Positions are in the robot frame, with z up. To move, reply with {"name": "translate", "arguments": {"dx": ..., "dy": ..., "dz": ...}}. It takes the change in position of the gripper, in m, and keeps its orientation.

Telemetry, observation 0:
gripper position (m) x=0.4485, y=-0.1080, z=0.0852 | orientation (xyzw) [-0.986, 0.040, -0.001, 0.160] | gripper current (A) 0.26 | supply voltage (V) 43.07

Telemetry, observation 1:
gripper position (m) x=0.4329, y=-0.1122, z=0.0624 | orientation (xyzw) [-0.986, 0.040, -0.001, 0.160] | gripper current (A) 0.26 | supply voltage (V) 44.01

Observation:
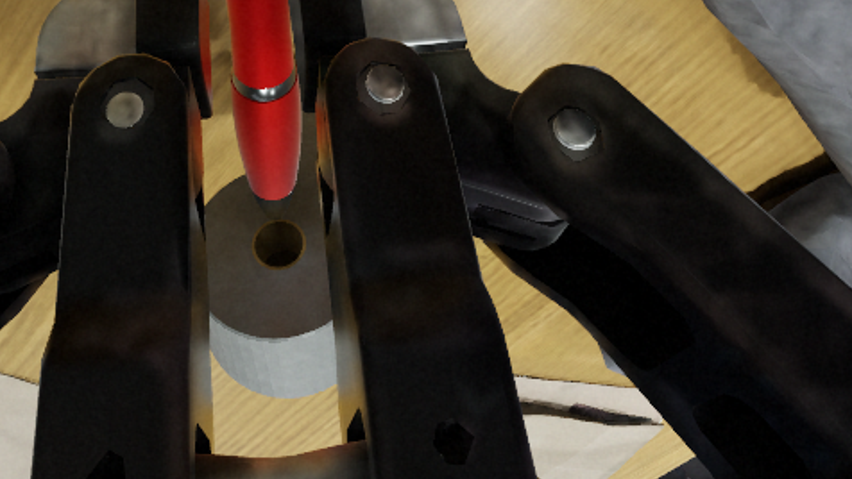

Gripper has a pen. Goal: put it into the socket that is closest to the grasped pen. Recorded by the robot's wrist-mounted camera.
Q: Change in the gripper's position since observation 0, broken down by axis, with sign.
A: x=-0.0156, y=-0.0042, z=-0.0228

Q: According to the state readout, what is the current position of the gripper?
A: x=0.4329, y=-0.1122, z=0.0624
